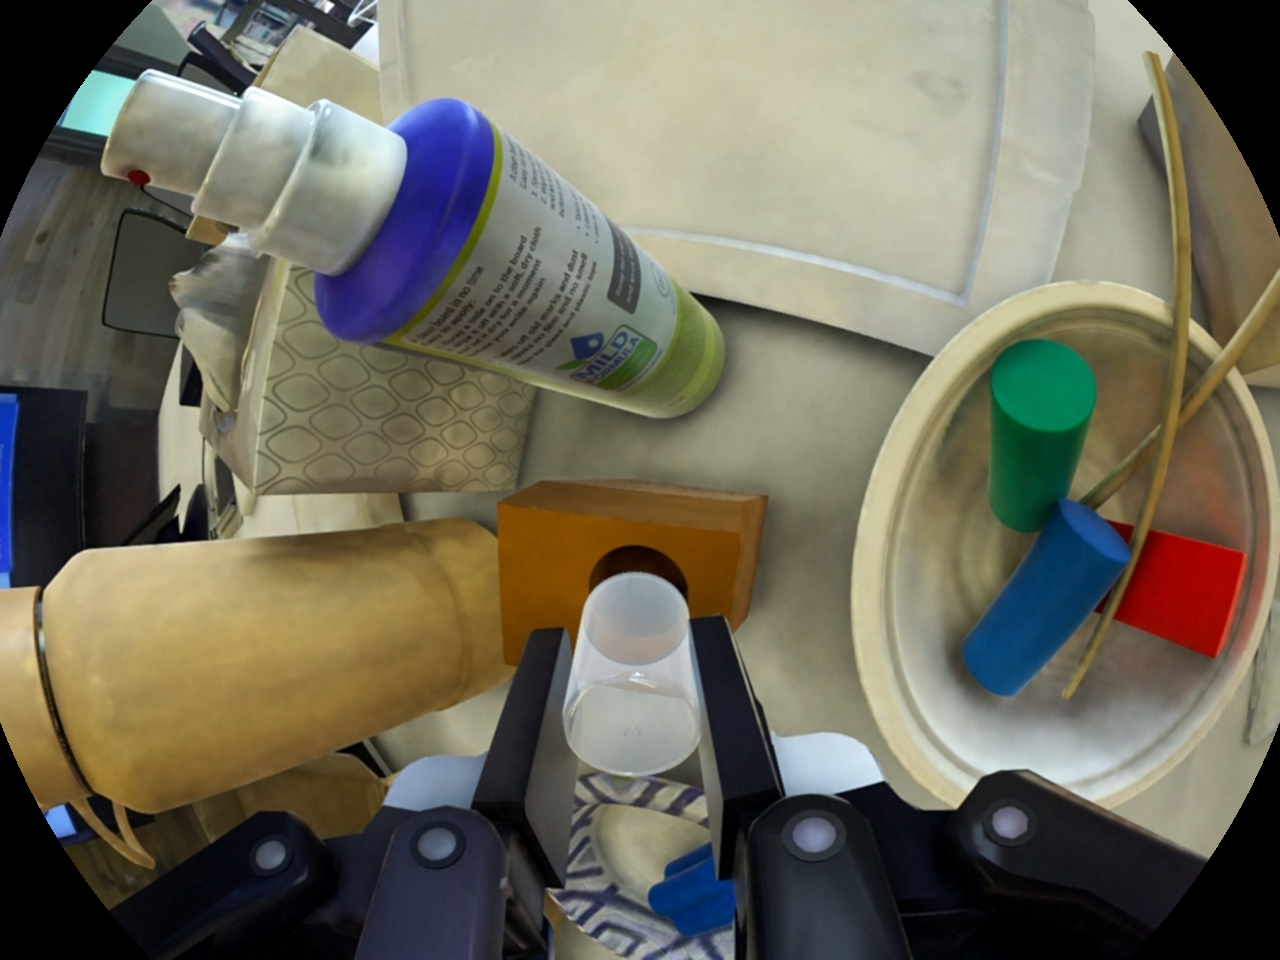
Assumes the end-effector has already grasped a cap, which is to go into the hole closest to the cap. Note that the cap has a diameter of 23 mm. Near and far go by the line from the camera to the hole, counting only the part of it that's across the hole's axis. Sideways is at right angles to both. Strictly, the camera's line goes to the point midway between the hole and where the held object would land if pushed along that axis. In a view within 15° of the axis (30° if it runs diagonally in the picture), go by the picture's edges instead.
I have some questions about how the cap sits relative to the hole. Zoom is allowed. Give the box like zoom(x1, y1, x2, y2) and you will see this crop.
zoom(490, 480, 830, 820)
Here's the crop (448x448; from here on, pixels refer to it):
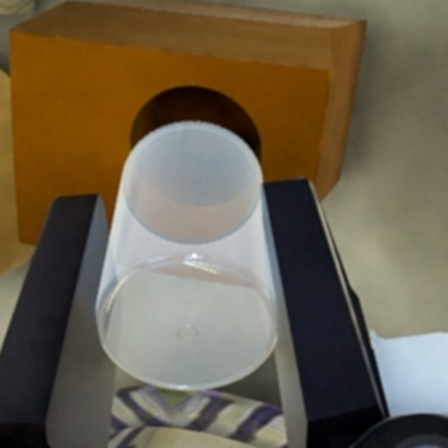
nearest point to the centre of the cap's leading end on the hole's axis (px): (177, 182)
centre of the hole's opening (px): (194, 149)
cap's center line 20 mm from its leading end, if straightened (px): (161, 252)
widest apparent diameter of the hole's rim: 134 px
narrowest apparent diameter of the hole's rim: 118 px
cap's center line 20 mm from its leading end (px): (190, 252)
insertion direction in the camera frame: [0.20, -0.19, 0.96]
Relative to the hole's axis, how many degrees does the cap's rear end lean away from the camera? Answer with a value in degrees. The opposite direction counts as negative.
-5
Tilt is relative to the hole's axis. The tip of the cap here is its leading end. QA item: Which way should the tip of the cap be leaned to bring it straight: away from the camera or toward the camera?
The tip should be leaned 5° toward the camera.
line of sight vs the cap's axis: 28°
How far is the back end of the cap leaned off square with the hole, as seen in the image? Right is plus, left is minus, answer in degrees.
10°
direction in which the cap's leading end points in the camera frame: [0.01, -0.18, 0.98]
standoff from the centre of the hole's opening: 14 mm
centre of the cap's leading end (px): (192, 185)
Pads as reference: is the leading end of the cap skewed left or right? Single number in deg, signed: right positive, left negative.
1
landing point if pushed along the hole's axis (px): (207, 151)
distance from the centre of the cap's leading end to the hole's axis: 2 mm
